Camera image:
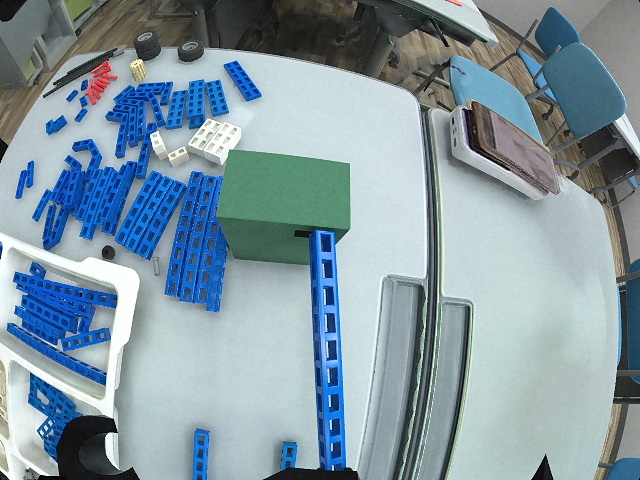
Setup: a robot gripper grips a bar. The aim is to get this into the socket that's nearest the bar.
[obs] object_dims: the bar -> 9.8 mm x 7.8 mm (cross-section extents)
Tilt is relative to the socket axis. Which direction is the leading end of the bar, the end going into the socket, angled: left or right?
left
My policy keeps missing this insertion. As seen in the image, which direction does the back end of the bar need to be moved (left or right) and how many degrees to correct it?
Left, 5 degrees
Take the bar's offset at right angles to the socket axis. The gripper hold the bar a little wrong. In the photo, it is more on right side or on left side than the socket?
Right side
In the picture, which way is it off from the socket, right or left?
right
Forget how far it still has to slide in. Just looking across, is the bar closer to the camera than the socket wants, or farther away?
closer
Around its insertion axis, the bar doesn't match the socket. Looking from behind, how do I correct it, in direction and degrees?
Counter-clockwise by 14°
